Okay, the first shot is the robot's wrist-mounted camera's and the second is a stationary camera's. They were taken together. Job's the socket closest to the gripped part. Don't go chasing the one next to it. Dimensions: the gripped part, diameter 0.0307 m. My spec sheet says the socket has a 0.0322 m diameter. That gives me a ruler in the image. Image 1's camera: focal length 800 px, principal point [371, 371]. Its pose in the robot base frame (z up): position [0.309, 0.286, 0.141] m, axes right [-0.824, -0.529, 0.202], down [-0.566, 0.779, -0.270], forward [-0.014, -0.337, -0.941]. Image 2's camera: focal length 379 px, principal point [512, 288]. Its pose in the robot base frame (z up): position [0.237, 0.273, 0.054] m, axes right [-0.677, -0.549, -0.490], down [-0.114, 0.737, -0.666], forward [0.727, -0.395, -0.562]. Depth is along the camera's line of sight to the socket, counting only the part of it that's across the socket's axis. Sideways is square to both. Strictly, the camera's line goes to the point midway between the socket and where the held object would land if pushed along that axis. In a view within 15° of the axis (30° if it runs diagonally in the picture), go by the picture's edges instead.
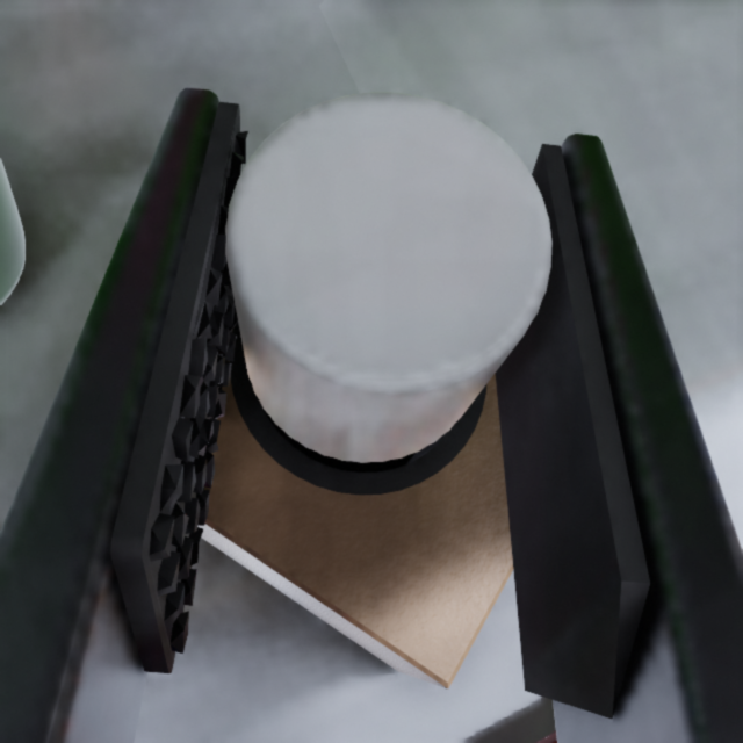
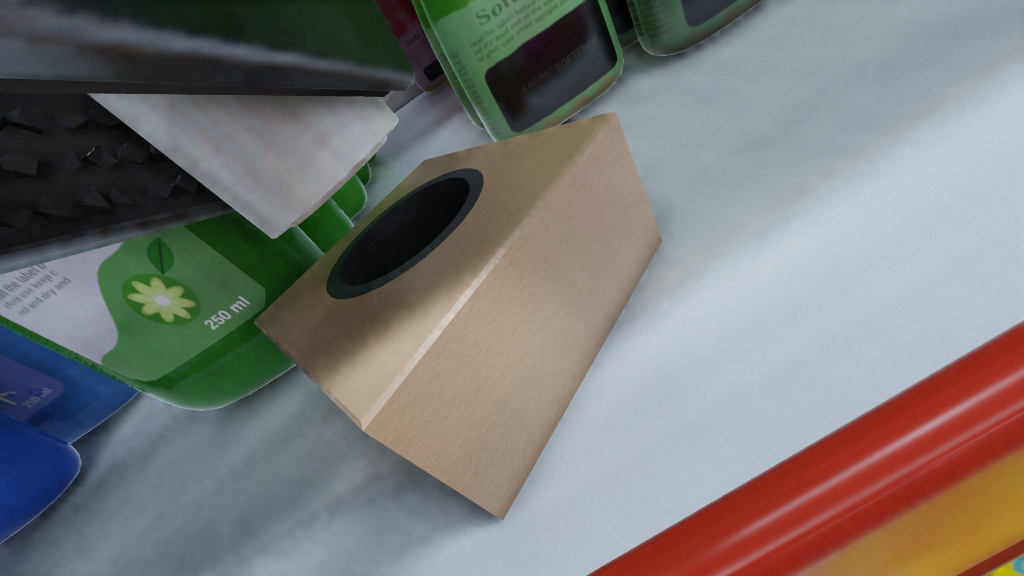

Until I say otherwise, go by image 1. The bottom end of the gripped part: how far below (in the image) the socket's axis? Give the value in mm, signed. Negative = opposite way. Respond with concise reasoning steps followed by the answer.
Bottom at [364, 347], socket at [362, 363]
Gap along the axis ≈ 13.7 mm
Pushed straight in, it lands at [346, 375]
Its miss has a component of 12.8 px down in the image
Scale that way ≈ 6.55 px/mm
Offset = 12.8 / 6.55 = 2.0 mm
=> 2.0

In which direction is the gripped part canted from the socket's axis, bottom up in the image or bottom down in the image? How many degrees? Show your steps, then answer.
Bottom at [364, 347]
30 mm back along its center line: [388, 248]
If it were straight, that would be at [425, 252]
The difference has a component of 2.1 px up in the image
At about 9.75 px/mm, that's 2.1 / 9.75 = 0.2 mm
Its back end leans asin(0.2 / 30) = 0° that way
=> 0 degrees

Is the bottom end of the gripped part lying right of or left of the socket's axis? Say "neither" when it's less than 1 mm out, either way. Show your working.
Bottom at [364, 347], socket at [362, 363]
Gap along the axis ≈ 13.7 mm
Pushed straight in, it lands at [346, 375]
Its miss has a component of 16.0 px left
Scale that way ≈ 6.72 px/mm
Offset = 16.0 / 6.72 = 2.4 mm
=> left

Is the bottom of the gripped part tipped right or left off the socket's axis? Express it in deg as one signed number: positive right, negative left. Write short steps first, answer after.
Bottom at [364, 347]
30 mm back along its center line: [388, 248]
If it were straight, that would be at [425, 252]
The difference has a component of 37.1 px left
At about 10.33 px/mm, that's 37.1 / 10.33 = 3.6 mm
Its back end leans asin(3.6 / 30) = 7° that way, so its bottom points right
=> 7
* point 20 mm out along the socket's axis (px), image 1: [393, 318]
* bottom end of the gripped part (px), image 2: [341, 181]
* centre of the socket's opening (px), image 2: [403, 227]
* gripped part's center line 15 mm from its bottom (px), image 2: [265, 110]
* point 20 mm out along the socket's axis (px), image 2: [328, 140]
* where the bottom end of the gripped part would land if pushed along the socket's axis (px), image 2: [391, 237]

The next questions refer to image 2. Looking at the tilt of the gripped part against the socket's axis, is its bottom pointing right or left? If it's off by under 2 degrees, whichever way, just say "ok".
right

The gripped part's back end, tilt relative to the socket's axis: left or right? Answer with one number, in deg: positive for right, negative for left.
-5
